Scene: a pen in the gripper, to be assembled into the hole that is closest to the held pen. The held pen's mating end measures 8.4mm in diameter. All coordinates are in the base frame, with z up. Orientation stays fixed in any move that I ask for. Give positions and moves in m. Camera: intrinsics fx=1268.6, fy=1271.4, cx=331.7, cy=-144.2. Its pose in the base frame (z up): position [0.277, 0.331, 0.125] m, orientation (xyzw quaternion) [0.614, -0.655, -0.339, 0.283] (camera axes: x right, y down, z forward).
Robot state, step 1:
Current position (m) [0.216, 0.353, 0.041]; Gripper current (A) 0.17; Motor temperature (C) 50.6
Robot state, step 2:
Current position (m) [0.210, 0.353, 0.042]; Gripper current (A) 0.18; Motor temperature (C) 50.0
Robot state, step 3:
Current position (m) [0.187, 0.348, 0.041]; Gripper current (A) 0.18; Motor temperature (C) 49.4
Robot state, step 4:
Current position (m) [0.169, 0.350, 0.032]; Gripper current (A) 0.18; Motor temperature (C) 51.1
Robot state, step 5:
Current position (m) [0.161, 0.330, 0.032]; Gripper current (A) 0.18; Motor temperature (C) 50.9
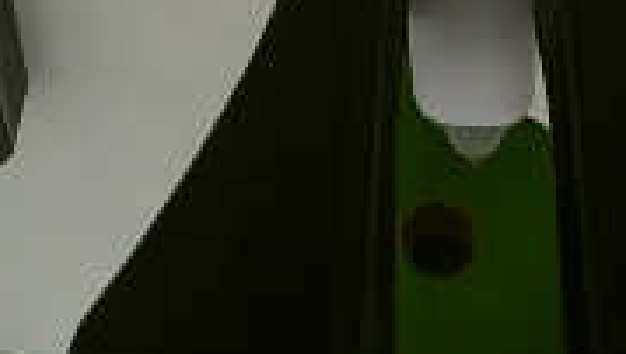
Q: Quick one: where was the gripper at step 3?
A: [0.187, 0.348, 0.041]
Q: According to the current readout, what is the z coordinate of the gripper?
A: 0.032 m
